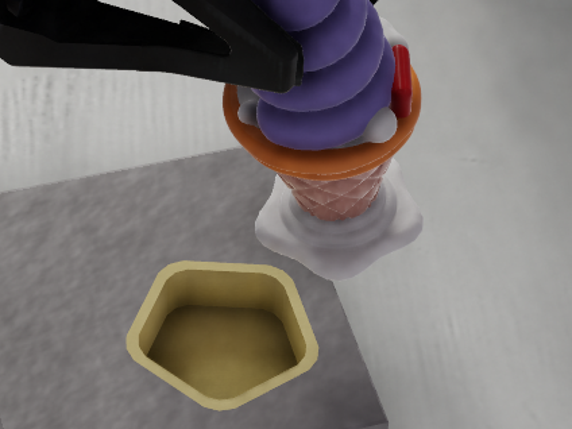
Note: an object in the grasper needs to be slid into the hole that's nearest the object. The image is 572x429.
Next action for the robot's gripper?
Swing the object's rear end 8° right, pivoting on its bottom. Move the object 28 mm left and 17 mm to the near side. Then guide it straight in.

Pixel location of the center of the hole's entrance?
(222, 329)

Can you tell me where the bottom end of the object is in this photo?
(339, 216)

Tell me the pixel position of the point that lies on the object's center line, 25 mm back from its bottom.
(331, 148)

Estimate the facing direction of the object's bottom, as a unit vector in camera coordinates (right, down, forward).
[0.11, 0.65, 0.76]

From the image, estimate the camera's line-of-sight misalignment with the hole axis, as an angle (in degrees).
38

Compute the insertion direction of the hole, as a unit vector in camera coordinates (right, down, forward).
[-0.03, 0.65, 0.76]

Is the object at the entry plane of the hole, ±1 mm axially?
no

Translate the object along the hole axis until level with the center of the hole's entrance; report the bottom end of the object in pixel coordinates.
(333, 284)
